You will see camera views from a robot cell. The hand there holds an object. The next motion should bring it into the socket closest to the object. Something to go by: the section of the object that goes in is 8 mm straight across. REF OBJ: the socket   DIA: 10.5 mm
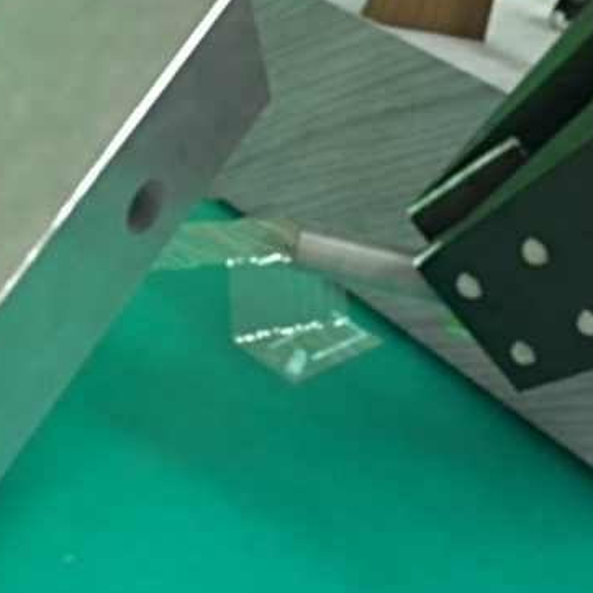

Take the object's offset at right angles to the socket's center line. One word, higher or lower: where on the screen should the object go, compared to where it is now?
lower

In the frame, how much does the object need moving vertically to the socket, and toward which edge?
5.5 mm, toward the bottom edge

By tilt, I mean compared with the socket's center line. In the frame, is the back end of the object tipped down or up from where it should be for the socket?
up

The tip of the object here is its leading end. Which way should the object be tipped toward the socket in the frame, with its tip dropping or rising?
rising

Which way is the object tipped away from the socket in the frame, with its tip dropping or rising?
dropping

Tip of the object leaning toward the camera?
Yes

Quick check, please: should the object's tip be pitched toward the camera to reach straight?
No

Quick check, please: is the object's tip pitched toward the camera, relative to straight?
Yes
